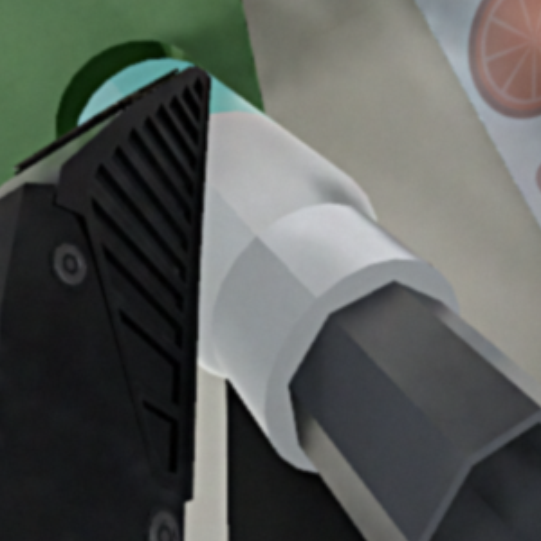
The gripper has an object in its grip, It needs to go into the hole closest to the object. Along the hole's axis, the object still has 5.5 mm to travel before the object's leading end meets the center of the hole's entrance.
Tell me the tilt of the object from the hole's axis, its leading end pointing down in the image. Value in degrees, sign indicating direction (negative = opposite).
-5
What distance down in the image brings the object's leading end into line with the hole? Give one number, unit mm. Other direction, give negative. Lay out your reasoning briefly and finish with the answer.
Leading end at [152, 135], hole at [139, 121]
Gap along the axis ≈ 5.5 mm
Pushed straight in, it lands at [145, 128]
Its miss has a component of 7.1 px down in the image
Scale that way ≈ 4.29 px/mm
Offset = 7.1 / 4.29 = 1.7 mm
Answer: -1.7
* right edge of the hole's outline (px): [217, 112]
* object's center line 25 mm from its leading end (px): [198, 185]
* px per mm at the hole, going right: 4.4
